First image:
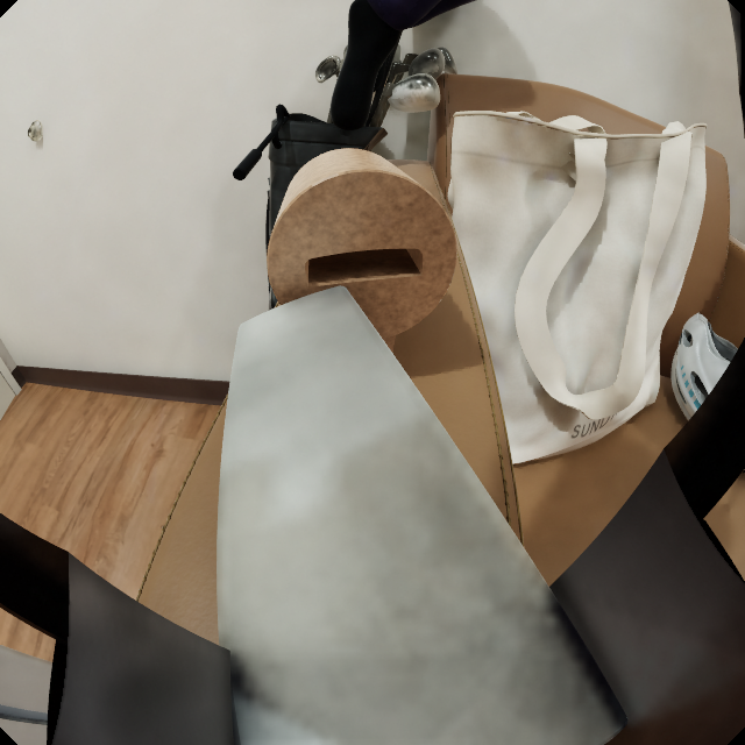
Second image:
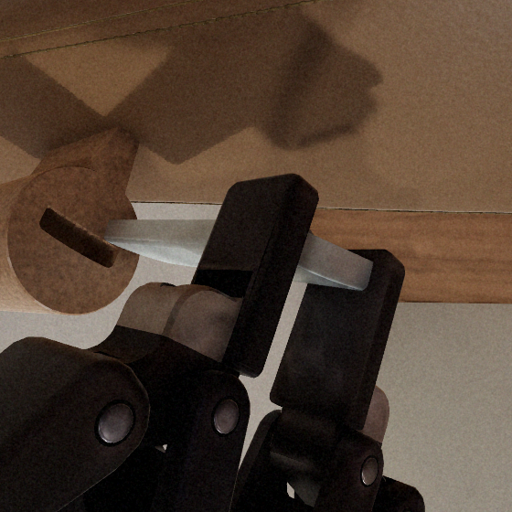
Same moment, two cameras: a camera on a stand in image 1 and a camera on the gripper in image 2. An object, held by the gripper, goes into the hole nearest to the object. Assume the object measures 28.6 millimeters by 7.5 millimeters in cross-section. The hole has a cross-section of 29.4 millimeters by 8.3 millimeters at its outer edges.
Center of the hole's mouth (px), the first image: [364, 265]
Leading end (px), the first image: [294, 314]
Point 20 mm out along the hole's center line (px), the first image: [377, 307]
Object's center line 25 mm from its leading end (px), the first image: [304, 362]
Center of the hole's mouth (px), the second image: [80, 239]
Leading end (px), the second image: [142, 244]
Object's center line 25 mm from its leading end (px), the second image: [177, 247]
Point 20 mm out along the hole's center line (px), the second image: [115, 235]
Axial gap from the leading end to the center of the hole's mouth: 5.9 mm
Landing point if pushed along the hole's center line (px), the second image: [132, 245]
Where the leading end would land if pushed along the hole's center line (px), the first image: [295, 302]

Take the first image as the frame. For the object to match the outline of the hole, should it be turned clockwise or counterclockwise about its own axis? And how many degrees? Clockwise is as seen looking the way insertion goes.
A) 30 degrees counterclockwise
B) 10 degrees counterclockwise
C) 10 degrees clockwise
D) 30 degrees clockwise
C

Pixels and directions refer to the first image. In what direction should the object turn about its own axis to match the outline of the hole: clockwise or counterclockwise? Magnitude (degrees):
10 degrees clockwise

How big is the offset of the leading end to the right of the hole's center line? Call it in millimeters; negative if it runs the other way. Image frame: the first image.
-18.3

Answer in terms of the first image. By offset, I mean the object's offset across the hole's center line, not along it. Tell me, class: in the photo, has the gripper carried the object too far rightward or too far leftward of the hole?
It has carried it too far leftward.

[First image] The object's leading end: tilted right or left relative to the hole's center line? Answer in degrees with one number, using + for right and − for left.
-8

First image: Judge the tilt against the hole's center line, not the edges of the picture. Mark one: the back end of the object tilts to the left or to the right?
right

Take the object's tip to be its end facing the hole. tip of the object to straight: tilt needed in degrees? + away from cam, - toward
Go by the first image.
-11°

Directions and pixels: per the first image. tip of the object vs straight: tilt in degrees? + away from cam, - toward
+11°

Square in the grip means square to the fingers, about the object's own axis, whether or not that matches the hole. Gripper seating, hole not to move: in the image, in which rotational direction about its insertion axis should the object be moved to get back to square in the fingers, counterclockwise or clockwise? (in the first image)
Clockwise

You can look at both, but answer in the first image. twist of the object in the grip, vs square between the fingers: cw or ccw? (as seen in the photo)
ccw

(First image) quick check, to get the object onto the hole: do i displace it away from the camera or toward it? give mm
toward the camera, 8.7 mm

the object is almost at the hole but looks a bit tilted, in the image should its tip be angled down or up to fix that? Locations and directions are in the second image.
its tip should be angled down.

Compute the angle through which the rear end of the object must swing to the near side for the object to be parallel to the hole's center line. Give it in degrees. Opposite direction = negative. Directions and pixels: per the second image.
-13
